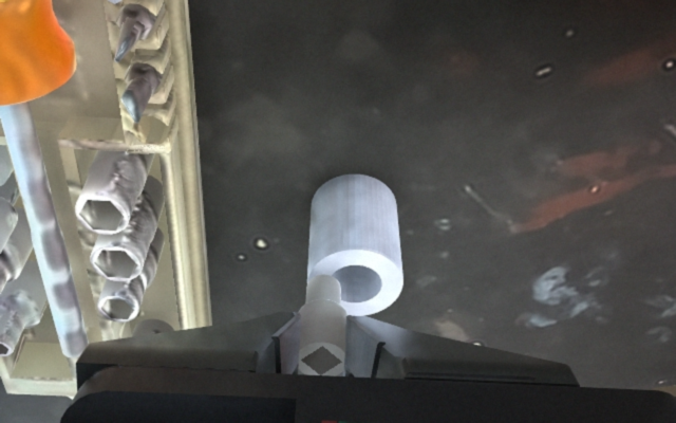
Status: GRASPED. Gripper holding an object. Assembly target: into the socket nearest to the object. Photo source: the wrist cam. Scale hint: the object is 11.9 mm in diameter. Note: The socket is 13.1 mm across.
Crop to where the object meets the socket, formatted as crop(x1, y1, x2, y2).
crop(240, 210, 420, 390)
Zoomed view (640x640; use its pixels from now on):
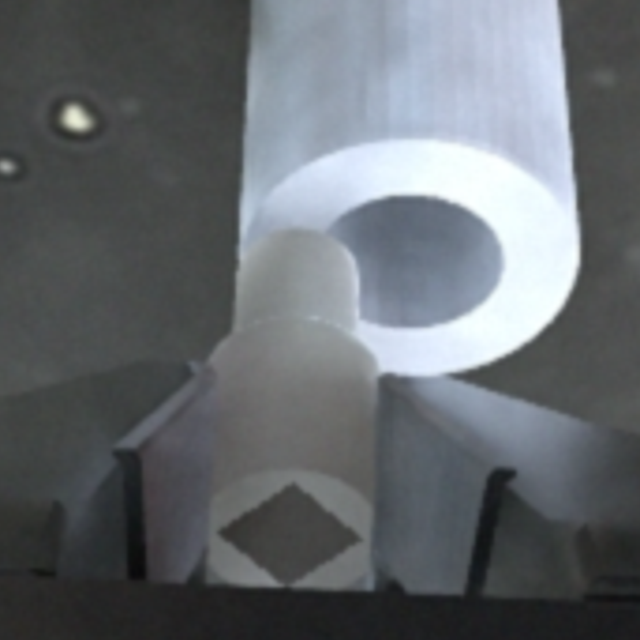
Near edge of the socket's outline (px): (410, 194)

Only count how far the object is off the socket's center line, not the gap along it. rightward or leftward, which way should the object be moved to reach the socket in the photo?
rightward

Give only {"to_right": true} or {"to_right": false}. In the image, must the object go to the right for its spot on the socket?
{"to_right": true}
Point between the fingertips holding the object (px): (291, 469)
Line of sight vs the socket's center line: 45.6°
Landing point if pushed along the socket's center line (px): (298, 266)
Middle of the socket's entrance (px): (409, 263)
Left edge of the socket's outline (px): (314, 262)
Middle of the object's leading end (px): (298, 271)
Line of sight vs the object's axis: 40.0°

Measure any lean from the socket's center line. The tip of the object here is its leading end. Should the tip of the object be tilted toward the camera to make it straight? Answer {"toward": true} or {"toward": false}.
{"toward": true}

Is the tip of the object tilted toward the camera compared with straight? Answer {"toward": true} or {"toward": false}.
{"toward": false}
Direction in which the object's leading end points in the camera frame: [0.00, -0.56, 0.83]
